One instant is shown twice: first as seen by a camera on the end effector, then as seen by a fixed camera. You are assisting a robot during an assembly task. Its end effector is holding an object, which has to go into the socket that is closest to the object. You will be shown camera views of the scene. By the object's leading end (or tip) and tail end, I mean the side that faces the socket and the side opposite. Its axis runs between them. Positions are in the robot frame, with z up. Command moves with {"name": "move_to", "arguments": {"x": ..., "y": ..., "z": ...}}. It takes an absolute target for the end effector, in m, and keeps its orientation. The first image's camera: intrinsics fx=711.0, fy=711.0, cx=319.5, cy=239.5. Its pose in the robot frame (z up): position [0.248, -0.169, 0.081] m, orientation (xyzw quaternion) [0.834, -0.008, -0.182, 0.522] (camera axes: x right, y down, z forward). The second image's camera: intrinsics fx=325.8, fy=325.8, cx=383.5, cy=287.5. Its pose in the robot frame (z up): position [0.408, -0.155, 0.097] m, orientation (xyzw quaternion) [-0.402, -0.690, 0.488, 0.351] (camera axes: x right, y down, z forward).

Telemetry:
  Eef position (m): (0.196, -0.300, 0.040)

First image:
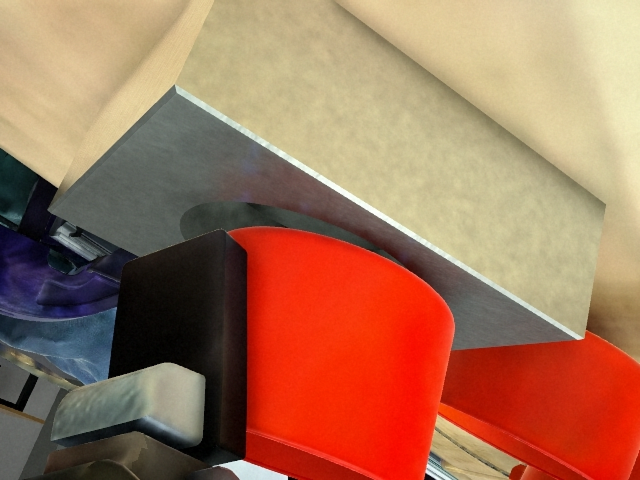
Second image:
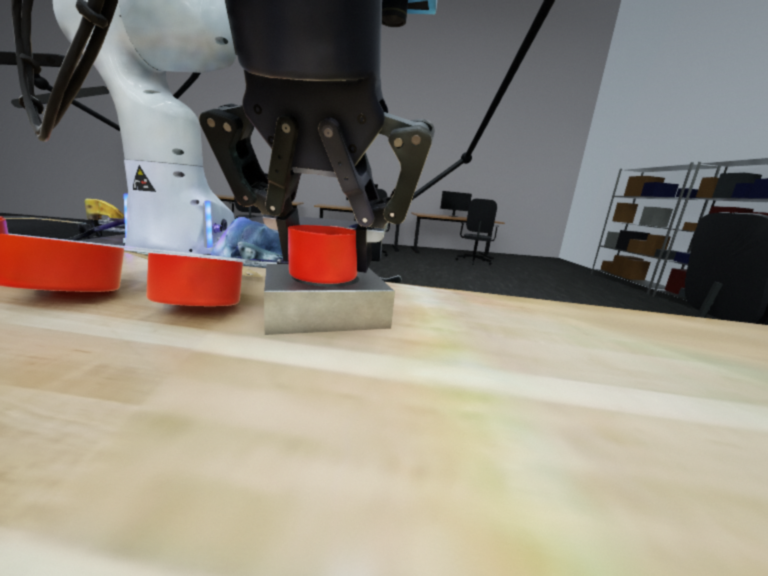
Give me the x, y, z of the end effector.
(0.196, -0.300, 0.040)
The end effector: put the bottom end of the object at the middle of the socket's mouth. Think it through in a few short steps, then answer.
Now at (0.196, -0.300, 0.040)
Move by (-0.009, -0.004, -0.004)
x: 0.196 - 0.009 = 0.187
y: -0.300 - 0.004 = -0.304
z: 0.040 - 0.004 = 0.036
So: {"name": "move_to", "arguments": {"x": 0.187, "y": -0.304, "z": 0.036}}
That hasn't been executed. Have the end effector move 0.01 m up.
{"name": "move_to", "arguments": {"x": 0.196, "y": -0.300, "z": 0.050}}
